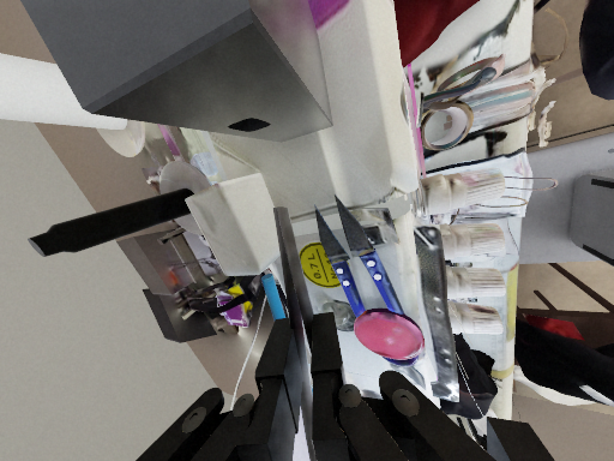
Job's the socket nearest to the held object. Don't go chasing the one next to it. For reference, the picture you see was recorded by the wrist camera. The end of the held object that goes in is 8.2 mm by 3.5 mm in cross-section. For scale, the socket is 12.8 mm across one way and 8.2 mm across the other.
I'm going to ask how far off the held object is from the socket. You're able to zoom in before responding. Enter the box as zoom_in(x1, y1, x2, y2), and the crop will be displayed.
zoom_in(110, 70, 360, 320)
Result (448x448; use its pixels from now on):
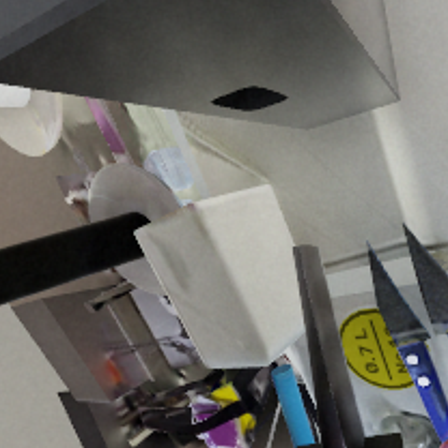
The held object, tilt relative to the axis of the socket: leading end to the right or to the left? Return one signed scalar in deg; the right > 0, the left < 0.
6
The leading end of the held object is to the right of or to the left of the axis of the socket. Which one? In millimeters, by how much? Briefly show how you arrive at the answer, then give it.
Leading end at [306, 247], socket at [252, 100]
Gap along the axis ≈ 24.5 mm
Pushed straight in, it lands at [262, 101]
Its miss has a component of 9.7 px to the right
Scale that way ≈ 6.43 px/mm
Offset = 9.7 / 6.43 = 1.5 mm
Answer: 1.5 mm right
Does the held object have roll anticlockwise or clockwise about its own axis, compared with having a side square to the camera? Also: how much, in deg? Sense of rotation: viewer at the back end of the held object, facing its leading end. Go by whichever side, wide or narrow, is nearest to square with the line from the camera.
24 degrees anticlockwise
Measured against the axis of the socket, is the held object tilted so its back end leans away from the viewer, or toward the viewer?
toward
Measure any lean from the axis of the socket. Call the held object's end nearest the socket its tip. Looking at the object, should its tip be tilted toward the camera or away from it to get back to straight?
toward
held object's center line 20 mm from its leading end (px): [326, 352]
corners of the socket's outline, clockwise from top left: [203, 103], [253, 84], [292, 97], [251, 112]
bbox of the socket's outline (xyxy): [203, 84, 292, 112]
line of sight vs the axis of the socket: 77 degrees
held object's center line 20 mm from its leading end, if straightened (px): [333, 339]
